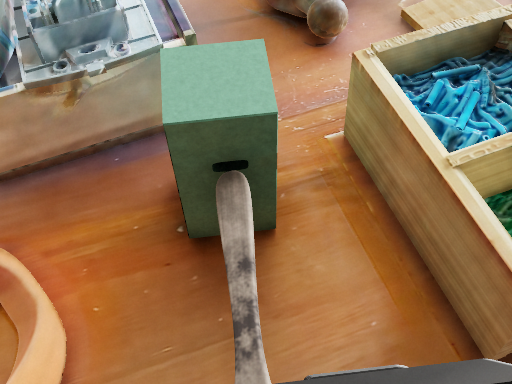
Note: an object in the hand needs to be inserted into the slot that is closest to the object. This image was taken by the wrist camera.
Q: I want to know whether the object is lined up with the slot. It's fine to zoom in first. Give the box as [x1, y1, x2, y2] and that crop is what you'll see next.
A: [150, 130, 310, 290]
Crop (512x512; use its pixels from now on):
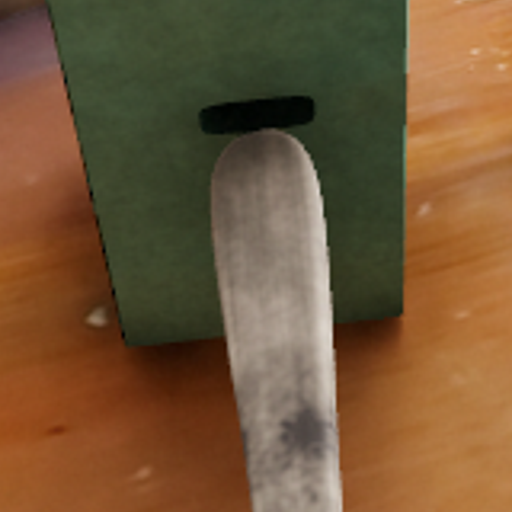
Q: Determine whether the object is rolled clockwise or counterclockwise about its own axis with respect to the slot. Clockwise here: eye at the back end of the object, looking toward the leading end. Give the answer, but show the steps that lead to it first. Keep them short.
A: Across its leading end, its midline runs from (228, 147) to (290, 133)
Matched to the slot, that would run from (227, 143) to (291, 137)
So it's rolled about 10° counterclockwise
Answer: Counterclockwise
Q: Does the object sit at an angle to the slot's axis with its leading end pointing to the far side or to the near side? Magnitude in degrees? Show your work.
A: Leading end at (259, 140)
50 mm back along its center line: (292, 463)
If it were straight, that would be at (301, 492)
The difference has a component of 26.3 px to the near side
At about 4.09 px/mm, that's 26.3 / 4.09 = 6.4 mm
Its back end leans asin(6.4 / 50) = 7° that way, so its leading end points to the far side
Answer: 7° to the far side
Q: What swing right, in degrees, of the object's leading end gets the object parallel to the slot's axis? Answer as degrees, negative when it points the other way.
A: -1
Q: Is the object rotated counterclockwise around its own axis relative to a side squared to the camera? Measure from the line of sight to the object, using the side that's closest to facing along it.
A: Yes
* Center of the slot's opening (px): (257, 115)
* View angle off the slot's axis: 52°
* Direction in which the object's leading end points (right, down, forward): [-0.10, -0.73, 0.68]
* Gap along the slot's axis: 4.1 mm
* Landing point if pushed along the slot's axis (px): (256, 115)
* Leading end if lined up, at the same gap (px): (260, 140)
